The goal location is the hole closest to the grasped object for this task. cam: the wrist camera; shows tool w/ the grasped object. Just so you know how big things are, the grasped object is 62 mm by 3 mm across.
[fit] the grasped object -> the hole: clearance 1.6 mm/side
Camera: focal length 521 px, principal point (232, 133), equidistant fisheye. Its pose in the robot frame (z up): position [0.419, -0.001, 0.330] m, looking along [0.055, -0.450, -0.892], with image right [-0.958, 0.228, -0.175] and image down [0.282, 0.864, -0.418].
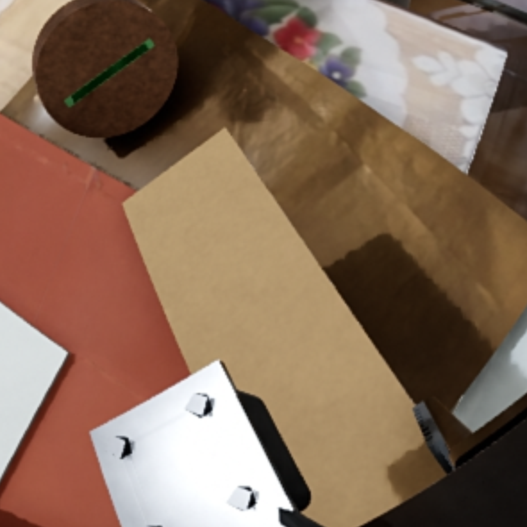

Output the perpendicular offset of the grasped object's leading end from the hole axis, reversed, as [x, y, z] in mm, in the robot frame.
[-0.2, 2.5, -5.2]

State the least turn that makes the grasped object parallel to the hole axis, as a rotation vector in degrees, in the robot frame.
[6, 0, 5]

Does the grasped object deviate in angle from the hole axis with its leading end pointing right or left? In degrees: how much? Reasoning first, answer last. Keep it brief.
Leading end at (174, 167)
50 mm back along its center line: (213, 243)
If it were straight, that would be at (218, 231)
The difference has a component of 4.9 px left
At about 2.35 px/mm, that's 4.9 / 2.35 = 2.1 mm
Its rear end leans asin(2.1 / 50) = 2° that way, so its leading end points right
So: right, 2 deg

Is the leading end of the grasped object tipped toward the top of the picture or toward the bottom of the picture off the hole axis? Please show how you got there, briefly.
Leading end at (174, 167)
50 mm back along its center line: (213, 243)
If it were straight, that would be at (218, 231)
The difference has a component of 12.1 px toward the bottom of the picture
At about 1.81 px/mm, that's 12.1 / 1.81 = 6.7 mm
Its rear end leans asin(6.7 / 50) = 8° that way, so its leading end points toward the top of the picture
So: up

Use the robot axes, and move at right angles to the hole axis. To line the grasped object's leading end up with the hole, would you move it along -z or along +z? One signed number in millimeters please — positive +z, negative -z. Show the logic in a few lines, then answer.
Move right ≈ 1.8 mm, along [-0.90, -0.16, -0.40]
Move toward the bottom of the picture ≈ 5.4 mm, along [0.27, 0.51, -0.82]
z: 1.8 × -0.4 + 5.4 × -0.82 = -5.1 mm
So: -5.1

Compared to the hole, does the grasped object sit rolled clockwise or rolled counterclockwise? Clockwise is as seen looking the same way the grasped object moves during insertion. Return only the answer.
counterclockwise

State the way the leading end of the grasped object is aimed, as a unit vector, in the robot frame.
[0.26, -0.91, -0.32]

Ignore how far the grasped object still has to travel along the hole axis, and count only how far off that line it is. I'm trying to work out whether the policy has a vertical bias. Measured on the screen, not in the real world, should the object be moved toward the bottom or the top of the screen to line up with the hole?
Bottom

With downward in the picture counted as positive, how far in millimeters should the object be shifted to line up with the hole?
+5.4 mm
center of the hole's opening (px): (109, 72)
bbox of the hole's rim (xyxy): [69, 42, 149, 103]
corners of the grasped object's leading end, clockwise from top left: (121, 203), (225, 126), (228, 130), (125, 206)
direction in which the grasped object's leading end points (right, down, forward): [-0.40, -0.58, 0.71]
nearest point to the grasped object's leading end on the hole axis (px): (178, 175)
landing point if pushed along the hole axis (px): (105, 66)
